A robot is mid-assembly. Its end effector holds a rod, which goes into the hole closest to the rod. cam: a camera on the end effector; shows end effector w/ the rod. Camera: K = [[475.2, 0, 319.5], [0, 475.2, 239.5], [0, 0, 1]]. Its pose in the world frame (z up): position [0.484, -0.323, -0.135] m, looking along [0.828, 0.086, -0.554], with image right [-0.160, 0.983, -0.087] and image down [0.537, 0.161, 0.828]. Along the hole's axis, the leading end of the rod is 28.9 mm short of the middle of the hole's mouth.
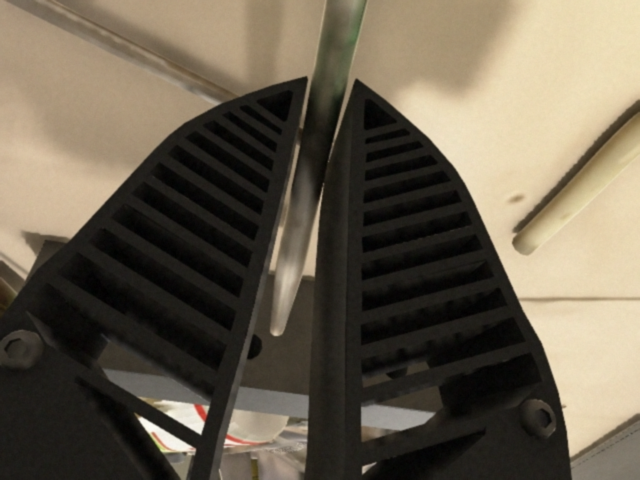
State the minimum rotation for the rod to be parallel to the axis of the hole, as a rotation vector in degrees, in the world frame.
[0, 0, 0]
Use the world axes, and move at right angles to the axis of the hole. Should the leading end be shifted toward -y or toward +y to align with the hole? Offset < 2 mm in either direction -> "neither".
-y
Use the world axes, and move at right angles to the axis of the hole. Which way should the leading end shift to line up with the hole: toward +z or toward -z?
-z
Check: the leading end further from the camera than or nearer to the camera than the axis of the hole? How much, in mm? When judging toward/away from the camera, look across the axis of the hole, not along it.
nearer, 4.4 mm
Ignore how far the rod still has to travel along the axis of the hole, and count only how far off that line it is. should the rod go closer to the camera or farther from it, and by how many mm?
farther from the camera, 4.4 mm
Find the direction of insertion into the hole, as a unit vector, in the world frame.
[1.00, 0.00, 0.00]
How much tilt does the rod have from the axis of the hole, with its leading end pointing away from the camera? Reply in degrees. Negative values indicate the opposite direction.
0
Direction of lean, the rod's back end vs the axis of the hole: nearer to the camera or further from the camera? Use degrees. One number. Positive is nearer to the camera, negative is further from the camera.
0
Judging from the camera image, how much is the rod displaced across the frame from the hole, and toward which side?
7.7 mm toward the right
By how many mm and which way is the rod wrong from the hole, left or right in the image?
7.7 mm right
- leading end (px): (276, 329)
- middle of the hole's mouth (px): (248, 346)
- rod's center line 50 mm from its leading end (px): (297, 233)
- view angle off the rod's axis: 23°
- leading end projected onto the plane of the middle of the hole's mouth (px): (269, 361)
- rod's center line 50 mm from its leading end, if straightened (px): (298, 233)
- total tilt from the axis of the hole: 0°
